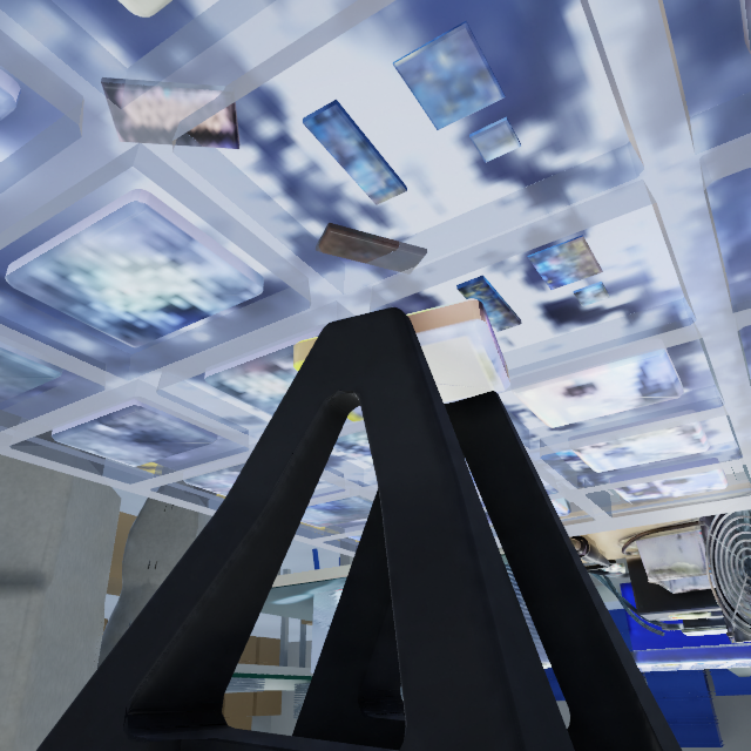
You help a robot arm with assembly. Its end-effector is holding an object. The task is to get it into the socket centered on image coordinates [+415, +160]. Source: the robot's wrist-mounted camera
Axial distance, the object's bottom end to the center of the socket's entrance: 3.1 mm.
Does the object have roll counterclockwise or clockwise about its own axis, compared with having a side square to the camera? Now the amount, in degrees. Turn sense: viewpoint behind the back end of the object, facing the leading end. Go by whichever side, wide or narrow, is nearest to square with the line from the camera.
15 degrees counterclockwise

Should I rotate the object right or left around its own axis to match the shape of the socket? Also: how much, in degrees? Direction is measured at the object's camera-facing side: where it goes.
12 degrees left

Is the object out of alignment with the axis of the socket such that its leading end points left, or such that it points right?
Left

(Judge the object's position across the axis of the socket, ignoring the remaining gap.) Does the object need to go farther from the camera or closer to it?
Closer to the camera, by 42 mm.

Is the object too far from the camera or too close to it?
Too far from the camera, by 42 mm.

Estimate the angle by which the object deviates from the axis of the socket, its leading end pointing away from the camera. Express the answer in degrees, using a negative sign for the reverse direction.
0
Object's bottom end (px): (405, 354)
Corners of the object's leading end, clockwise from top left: (289, 340), (479, 293), (508, 366), (348, 400)
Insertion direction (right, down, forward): [-0.03, -0.89, 0.46]
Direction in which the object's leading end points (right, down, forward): [-0.06, -0.89, 0.46]
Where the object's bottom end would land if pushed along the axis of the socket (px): (404, 339)
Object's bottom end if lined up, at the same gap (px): (416, 179)
